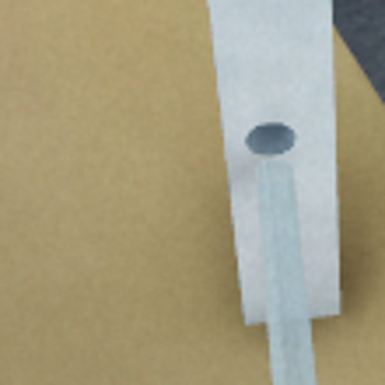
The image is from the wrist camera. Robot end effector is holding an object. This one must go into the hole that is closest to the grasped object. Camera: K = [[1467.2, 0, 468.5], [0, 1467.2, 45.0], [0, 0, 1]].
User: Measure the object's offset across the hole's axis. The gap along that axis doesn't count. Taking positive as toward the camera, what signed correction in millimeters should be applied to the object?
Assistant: +3.6 mm
